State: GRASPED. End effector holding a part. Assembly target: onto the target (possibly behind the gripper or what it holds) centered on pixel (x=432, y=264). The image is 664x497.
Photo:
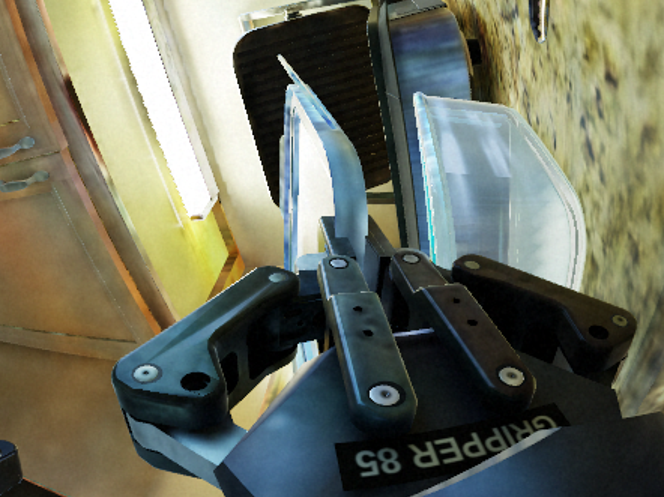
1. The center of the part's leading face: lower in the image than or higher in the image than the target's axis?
higher
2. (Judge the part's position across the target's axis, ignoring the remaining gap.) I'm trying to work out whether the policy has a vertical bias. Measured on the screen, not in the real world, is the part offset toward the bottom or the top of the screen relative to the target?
Top
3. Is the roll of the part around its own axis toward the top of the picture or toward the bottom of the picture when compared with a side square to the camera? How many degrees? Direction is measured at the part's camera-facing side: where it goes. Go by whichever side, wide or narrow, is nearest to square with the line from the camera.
down, 33 degrees
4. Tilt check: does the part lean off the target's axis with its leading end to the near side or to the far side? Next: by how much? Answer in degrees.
far side, 23 degrees
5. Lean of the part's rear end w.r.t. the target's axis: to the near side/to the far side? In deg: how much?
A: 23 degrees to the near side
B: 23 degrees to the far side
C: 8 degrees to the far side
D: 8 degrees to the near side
A
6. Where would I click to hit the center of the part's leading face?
[318, 252]
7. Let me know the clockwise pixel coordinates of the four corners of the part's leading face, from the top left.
[301, 76], [376, 175], [334, 462], [297, 280]
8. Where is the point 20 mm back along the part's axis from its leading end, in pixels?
[284, 253]
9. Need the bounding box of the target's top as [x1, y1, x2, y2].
[410, 80, 436, 465]
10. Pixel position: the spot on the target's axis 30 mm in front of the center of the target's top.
[379, 269]
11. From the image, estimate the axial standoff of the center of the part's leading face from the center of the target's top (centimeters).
6.36 cm
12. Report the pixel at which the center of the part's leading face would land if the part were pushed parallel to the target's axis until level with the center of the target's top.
[431, 242]
